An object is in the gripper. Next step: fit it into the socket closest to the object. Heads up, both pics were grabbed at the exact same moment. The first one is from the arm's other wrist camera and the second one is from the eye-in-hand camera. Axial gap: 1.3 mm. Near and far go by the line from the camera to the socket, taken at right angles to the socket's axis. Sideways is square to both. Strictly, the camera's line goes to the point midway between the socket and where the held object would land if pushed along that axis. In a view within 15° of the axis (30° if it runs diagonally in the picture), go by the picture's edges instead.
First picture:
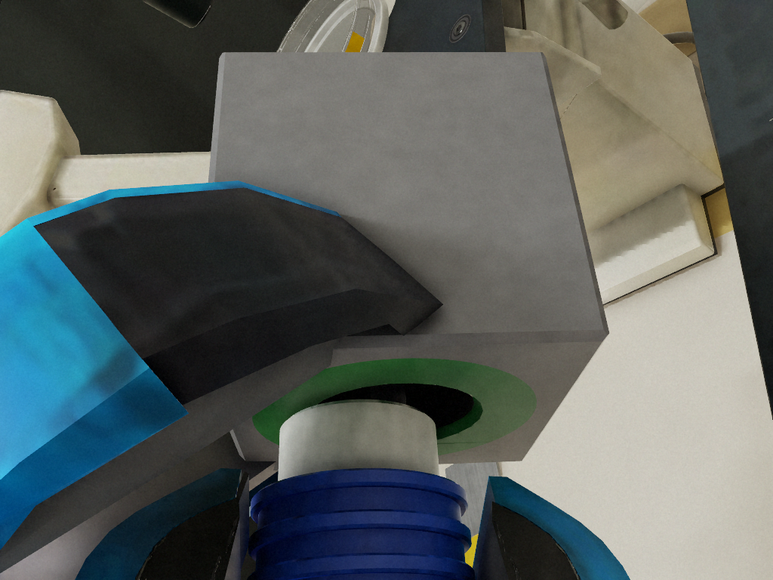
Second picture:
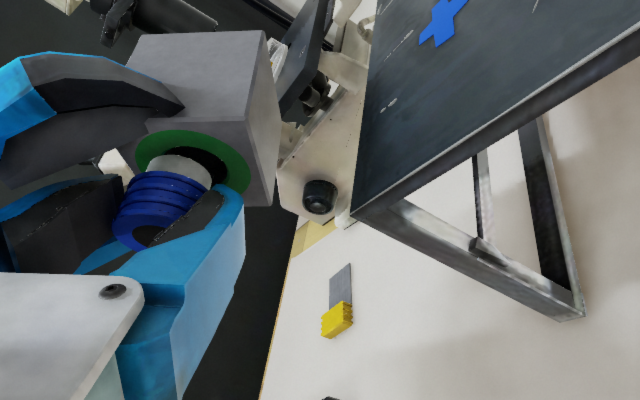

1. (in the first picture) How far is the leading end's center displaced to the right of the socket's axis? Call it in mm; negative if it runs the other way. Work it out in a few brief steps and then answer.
Leading end at [358, 427], socket at [393, 417]
Gap along the axis ≈ 1.3 mm
Pushed straight in, it lands at [357, 421]
Its miss has a component of 36.4 px to the left
Scale that way ≈ 4.83 px/mm
Offset = 36.4 / 4.83 = 7.5 mm
Final answer: -7.5
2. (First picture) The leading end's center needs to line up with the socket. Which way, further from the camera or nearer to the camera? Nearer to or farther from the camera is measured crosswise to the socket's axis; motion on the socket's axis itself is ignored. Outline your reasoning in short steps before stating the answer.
The first picture: leading end at [358, 427], socket at [393, 417]
The second picture: leading end at [180, 174], socket at [194, 169]
Let g be the gap along the axis, d the offset away from the first picture's camera, and s the offset to the right in the first picture
s ≈ -7.5 mm
In the first picture it looks 1.6 mm out along the axis: 0.94 g + 0.34 d + 0.01 s = 1.6
In the second picture it looks -5.8 mm across the axis (right is positive): 0.5 d + 0.87 s = -5.8
Solving: g = 1.3 mm, d = 1.5 mm
Final answer: nearer
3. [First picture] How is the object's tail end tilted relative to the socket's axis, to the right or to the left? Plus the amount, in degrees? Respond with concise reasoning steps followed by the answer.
Leading end at [358, 427]
20 mm back along its center line: [360, 526]
If it were straight, that would be at [362, 526]
The difference has a component of 2.3 px to the left
At about 5.19 px/mm, that's 2.3 / 5.19 = 0.4 mm
Its tail end leans asin(0.4 / 20) = 1° that way, so its leading end points to the right
Final answer: 1° left
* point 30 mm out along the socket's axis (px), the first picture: [405, 570]
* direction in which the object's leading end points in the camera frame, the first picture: [-0.04, -0.86, 0.52]
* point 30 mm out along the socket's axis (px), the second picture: [181, 218]
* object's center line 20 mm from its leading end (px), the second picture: [170, 205]
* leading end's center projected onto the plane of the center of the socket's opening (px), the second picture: [181, 172]
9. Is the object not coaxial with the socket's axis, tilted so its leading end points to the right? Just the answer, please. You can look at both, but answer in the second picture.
yes
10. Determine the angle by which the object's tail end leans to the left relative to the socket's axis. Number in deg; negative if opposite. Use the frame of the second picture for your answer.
+2
